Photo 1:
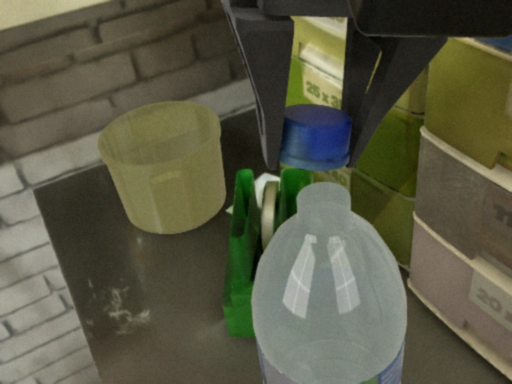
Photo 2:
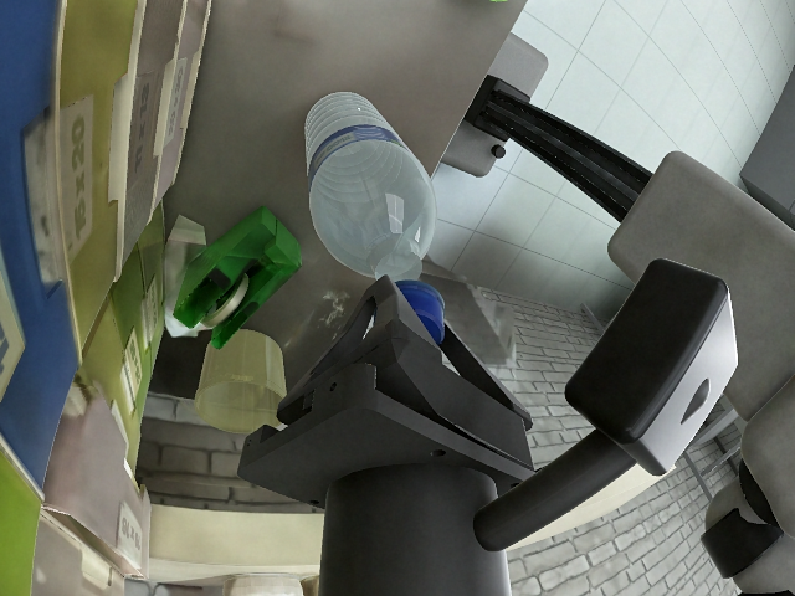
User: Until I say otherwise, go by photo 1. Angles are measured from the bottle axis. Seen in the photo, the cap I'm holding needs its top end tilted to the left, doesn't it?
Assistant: Yes
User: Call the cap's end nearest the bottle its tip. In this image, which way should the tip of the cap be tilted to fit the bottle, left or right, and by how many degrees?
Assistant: Right, 9.0 degrees
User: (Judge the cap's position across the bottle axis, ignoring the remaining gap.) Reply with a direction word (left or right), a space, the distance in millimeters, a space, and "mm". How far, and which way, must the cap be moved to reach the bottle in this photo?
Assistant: right 5 mm
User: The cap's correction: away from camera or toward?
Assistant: Toward the camera.
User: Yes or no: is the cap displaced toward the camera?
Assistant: No
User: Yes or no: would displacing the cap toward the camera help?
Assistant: Yes
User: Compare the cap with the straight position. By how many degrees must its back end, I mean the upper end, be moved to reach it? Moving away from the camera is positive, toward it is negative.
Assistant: -12.6°
